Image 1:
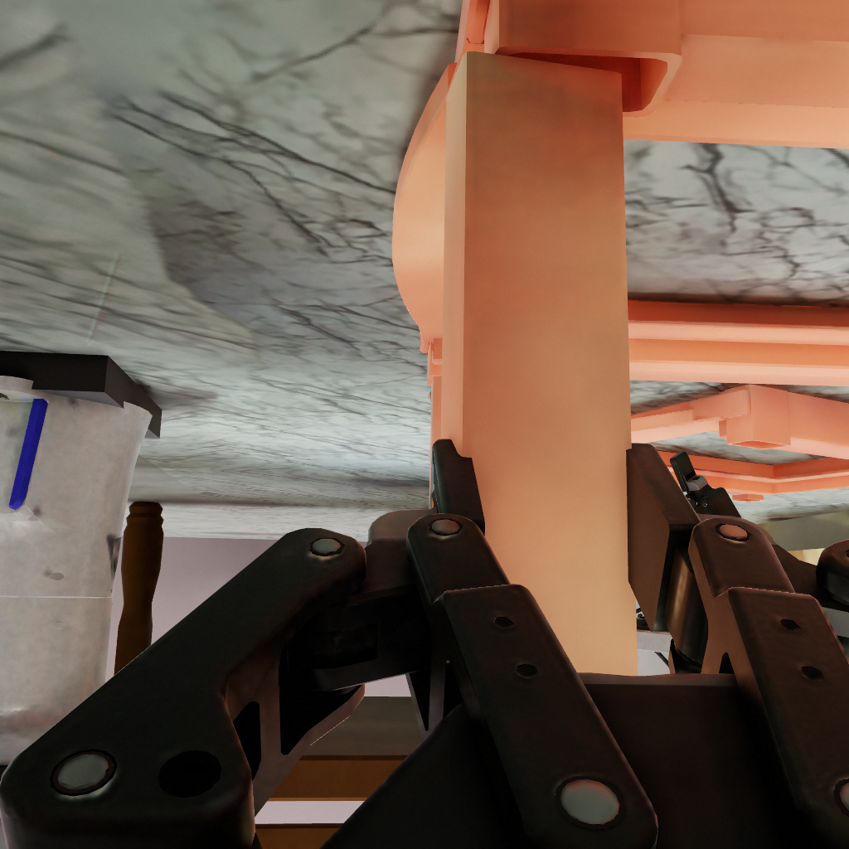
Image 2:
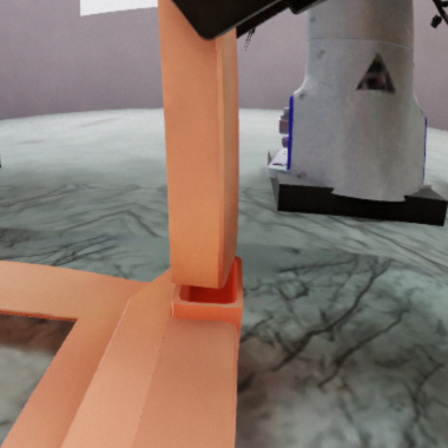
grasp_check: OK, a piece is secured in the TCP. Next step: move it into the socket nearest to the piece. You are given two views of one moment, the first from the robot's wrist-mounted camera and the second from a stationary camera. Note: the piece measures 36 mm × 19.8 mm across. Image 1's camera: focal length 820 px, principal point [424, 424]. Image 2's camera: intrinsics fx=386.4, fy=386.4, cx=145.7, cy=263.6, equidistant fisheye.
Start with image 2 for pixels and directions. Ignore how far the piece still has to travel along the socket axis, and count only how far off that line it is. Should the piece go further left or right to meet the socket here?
right
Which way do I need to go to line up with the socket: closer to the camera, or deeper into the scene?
Closer to the camera.
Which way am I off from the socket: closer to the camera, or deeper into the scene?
Deeper into the scene.
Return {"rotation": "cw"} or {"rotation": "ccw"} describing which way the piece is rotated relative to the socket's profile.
{"rotation": "cw"}
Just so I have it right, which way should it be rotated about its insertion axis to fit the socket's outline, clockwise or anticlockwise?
Anticlockwise
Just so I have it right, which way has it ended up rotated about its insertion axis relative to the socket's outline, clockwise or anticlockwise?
Clockwise
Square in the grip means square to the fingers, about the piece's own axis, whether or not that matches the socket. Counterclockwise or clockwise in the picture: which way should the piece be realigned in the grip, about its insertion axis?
counterclockwise
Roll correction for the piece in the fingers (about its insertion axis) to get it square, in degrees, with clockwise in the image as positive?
-9°
